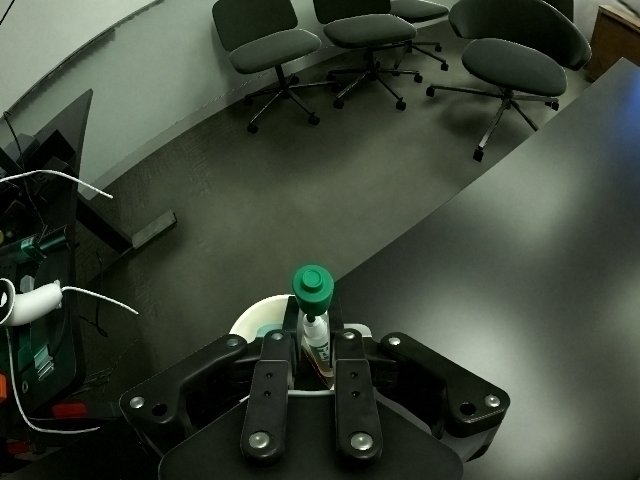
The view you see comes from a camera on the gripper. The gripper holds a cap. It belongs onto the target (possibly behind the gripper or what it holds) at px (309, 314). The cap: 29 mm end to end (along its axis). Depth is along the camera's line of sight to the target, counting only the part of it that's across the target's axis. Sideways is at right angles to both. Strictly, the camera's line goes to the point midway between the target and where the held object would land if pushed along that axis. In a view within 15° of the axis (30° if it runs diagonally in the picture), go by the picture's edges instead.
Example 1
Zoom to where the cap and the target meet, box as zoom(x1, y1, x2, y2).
zoom(270, 270, 370, 370)
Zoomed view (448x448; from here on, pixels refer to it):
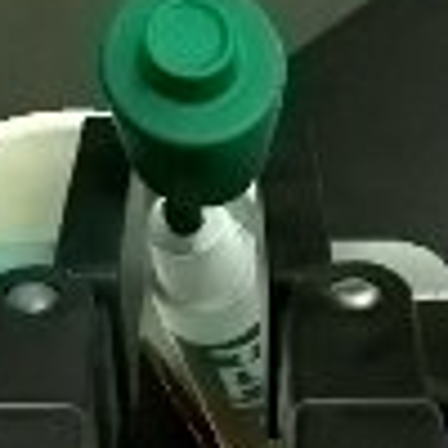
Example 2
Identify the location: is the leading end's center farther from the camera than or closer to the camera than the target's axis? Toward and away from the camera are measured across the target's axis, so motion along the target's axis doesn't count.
Closer
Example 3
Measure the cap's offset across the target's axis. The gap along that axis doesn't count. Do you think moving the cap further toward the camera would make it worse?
Yes
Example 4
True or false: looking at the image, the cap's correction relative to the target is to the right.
False
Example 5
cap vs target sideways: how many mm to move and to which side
6 mm, left
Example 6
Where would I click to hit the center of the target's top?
[177, 198]
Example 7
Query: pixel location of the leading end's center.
[196, 142]
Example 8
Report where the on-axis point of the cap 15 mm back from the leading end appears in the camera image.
[192, 87]
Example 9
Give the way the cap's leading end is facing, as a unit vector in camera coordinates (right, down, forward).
[0.01, 0.56, 0.83]
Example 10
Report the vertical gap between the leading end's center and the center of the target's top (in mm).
27
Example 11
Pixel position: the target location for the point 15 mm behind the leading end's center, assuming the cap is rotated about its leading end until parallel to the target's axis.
[167, 90]
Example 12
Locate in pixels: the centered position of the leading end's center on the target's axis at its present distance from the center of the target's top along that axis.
[127, 123]
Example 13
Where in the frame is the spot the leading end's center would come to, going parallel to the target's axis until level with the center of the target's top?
[237, 215]
